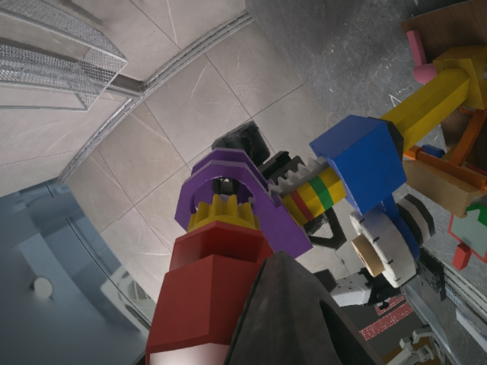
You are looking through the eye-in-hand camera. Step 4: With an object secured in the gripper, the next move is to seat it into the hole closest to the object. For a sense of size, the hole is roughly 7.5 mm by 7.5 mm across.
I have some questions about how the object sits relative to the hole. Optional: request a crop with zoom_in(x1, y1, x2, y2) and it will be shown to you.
zoom_in(190, 160, 290, 260)
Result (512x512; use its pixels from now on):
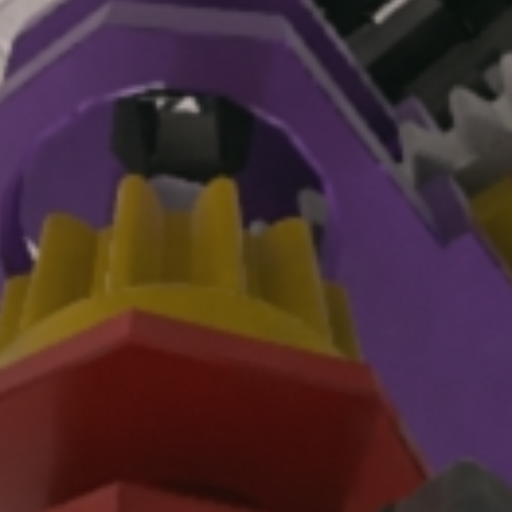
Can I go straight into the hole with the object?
No. Twist the object 23° anticlockwise, as seen from its tail end. Then slide it straight in.
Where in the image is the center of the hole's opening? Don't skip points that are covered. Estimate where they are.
x=181, y=132
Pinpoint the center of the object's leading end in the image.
x=177, y=200
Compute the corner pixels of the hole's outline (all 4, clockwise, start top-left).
x=141, y=102, x=213, y=95, x=221, y=162, x=150, y=168
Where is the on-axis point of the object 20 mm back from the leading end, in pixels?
x=175, y=308
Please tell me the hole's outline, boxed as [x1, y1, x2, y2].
[141, 95, 221, 168]
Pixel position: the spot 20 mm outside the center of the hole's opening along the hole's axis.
x=173, y=208
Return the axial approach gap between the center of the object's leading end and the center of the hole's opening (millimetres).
17
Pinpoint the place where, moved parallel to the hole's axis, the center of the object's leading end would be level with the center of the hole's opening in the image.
x=184, y=135
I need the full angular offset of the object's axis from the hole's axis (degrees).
3
